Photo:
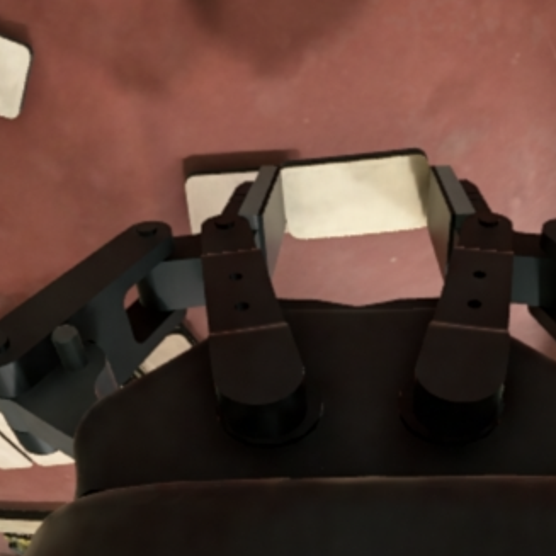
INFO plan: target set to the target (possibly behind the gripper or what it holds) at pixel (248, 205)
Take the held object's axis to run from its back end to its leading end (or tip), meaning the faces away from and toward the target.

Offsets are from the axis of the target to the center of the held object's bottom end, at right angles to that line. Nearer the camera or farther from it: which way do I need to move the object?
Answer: Farther from it.
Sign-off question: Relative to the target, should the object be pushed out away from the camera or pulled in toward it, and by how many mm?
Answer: Out away from the camera, 10.2 mm
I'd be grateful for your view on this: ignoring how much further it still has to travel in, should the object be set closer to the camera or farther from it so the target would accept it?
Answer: farther
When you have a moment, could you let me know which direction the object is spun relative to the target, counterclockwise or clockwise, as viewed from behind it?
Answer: Counterclockwise
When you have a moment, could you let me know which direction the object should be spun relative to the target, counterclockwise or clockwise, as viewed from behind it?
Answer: Clockwise
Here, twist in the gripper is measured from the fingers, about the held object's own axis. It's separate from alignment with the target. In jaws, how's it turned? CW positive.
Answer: -6.4°
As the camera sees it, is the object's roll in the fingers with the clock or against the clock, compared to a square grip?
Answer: against the clock
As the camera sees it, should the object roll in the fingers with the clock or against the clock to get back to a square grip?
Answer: with the clock
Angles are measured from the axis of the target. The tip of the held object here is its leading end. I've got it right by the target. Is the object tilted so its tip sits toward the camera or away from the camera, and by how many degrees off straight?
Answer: Tip toward the camera, 2.5°
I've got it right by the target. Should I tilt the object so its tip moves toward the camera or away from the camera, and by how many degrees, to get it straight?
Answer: Tip away from the camera, 2.5°
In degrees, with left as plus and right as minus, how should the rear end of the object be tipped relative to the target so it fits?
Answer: -16.5°
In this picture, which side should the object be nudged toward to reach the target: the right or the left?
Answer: It should be nudged toward the left.
